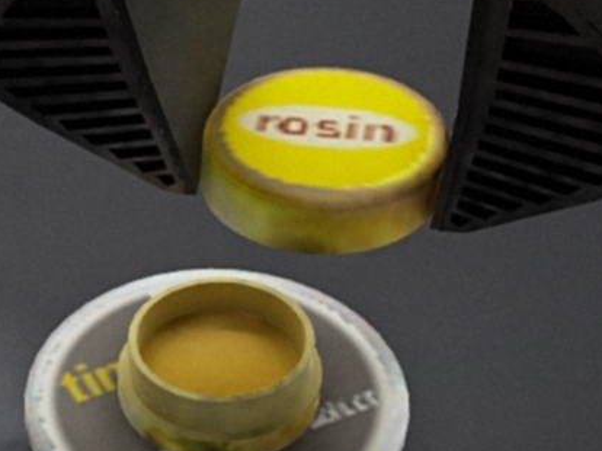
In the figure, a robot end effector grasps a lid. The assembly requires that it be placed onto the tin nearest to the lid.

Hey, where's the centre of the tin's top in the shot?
(220, 336)
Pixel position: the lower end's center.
(318, 180)
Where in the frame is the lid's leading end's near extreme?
(314, 254)
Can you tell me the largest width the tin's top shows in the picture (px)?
186 px
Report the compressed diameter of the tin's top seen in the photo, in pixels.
125 px
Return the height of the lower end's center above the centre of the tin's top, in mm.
27.4 mm
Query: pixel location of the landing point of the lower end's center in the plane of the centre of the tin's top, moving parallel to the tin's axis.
(300, 337)
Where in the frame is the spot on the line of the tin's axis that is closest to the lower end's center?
(229, 181)
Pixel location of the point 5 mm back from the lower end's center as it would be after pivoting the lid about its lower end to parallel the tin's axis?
(322, 148)
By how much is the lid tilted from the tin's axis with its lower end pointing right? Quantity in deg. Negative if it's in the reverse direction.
-1
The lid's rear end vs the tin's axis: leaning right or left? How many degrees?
right, 1 degree
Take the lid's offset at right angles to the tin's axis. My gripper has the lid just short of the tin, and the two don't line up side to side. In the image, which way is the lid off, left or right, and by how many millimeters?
Right, 11.3 mm
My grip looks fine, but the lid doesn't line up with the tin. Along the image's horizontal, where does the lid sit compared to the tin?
To the right of it.
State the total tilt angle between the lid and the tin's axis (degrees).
1 degree
